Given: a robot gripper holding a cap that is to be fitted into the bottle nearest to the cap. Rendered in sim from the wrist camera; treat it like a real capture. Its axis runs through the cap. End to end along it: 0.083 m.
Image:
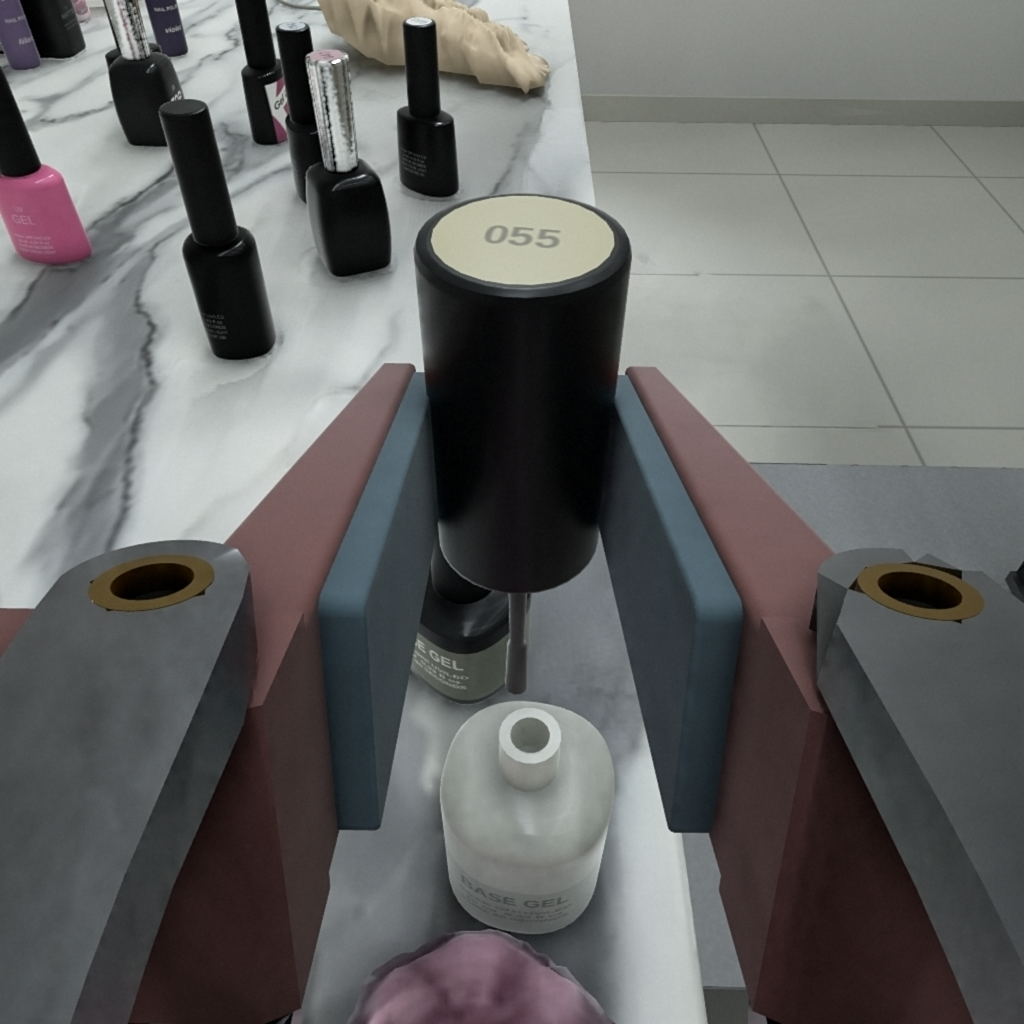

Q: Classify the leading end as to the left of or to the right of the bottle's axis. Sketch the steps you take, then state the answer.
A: Leading end at (516, 684), bottle at (530, 734)
Gap along the axis ≈ 11.2 mm
Pushed straight in, it lands at (515, 718)
Its miss has a component of 14.9 px to the left
Scale that way ≈ 5.52 px/mm
Offset = 14.9 / 5.52 = 2.7 mm
=> left

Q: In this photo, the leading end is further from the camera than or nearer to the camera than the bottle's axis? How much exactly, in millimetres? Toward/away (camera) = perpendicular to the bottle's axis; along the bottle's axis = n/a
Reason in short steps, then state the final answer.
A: Leading end at (516, 684), bottle at (530, 734)
Gap along the axis ≈ 11.2 mm
Pushed straight in, it lands at (515, 718)
Its miss has a component of 15.6 px further from the camera
Scale that way ≈ 4.93 px/mm
Offset = 15.6 / 4.93 = 3.2 mm
=> 3.2 mm further

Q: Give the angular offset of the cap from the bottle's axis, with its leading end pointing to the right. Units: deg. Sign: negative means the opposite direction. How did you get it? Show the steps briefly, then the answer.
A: Leading end at (516, 684)
50 mm back along its center line: (519, 472)
If it were straight, that would be at (521, 472)
The difference has a component of 2.2 px to the left
At about 7.68 px/mm, that's 2.2 / 7.68 = 0.3 mm
Its top leans asin(0.3 / 50) = 0° that way
=> 0

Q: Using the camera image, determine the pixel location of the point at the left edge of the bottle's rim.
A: (510, 734)

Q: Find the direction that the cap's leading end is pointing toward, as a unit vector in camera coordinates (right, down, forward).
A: [0.00, 0.70, 0.71]

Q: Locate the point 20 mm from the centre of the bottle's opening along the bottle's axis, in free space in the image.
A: (533, 672)

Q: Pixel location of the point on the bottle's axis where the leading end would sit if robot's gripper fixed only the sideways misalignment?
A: (531, 701)
